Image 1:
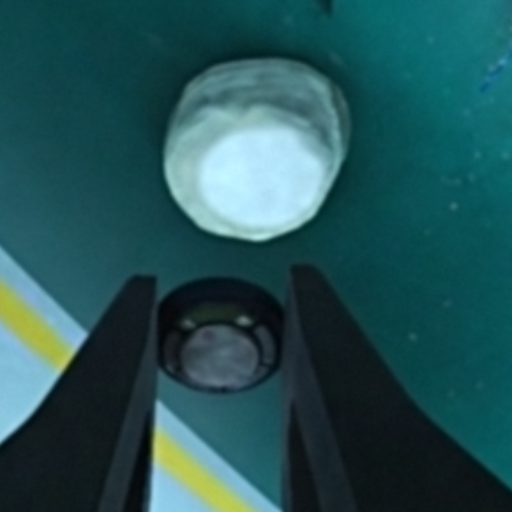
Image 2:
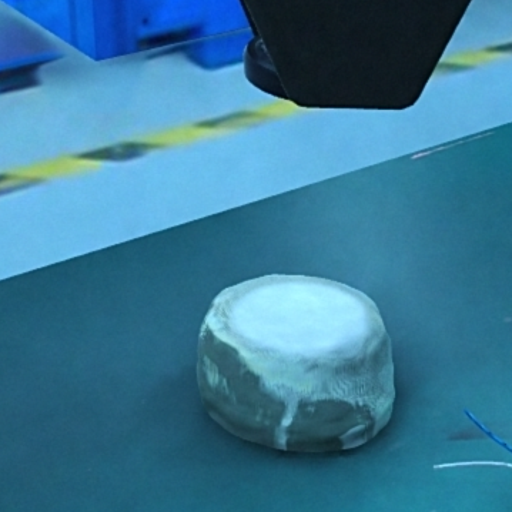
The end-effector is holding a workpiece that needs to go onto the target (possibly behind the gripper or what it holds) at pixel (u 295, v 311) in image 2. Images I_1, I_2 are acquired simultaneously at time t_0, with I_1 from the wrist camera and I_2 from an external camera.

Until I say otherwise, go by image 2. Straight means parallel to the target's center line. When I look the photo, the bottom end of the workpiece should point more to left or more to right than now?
right
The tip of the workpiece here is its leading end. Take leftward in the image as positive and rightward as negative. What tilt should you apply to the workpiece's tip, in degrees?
-3°
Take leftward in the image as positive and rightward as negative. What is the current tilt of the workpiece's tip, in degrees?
3°
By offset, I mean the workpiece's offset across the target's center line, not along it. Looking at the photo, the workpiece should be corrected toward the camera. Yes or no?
Yes
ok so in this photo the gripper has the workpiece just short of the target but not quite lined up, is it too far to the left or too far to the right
too far to the right
